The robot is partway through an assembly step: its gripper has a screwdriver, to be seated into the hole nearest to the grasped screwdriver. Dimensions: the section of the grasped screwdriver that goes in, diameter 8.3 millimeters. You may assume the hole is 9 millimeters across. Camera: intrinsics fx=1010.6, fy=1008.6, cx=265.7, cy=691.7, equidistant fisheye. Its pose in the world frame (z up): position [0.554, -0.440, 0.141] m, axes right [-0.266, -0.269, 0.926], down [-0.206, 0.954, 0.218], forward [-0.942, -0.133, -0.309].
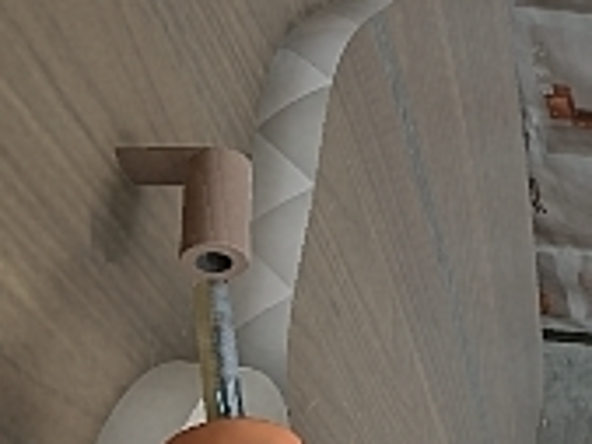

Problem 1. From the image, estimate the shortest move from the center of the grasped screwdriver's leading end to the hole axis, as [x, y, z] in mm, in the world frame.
[-6.3, 0.1, -1.7]

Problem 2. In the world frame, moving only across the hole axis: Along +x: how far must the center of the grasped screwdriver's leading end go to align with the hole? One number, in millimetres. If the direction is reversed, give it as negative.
-6.3

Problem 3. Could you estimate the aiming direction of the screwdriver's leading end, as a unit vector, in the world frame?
[-0.11, -0.91, -0.41]

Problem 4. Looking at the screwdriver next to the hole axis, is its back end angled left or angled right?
Right

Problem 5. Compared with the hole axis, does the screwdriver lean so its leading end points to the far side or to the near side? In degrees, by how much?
Far side, 11.7°

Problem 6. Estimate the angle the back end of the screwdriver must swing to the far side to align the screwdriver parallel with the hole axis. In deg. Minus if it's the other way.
11.7

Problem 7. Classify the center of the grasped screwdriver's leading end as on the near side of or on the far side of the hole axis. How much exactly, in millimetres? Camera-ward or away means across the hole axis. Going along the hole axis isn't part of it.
Near side, 6.5 mm

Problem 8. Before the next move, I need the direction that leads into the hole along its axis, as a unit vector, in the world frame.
[0.05, -0.97, -0.26]

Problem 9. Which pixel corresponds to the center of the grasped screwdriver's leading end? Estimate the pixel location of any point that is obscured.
(211, 289)

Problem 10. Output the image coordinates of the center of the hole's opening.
(214, 262)

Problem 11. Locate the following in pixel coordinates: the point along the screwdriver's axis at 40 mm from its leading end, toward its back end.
(225, 423)

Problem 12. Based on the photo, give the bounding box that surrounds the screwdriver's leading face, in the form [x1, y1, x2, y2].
[193, 277, 228, 301]

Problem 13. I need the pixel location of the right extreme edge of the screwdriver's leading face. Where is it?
(228, 288)

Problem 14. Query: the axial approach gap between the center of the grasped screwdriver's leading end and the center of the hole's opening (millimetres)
12.2 mm

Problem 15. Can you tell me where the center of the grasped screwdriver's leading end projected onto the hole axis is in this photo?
(212, 303)

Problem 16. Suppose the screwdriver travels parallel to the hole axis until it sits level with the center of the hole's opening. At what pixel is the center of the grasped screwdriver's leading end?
(212, 248)
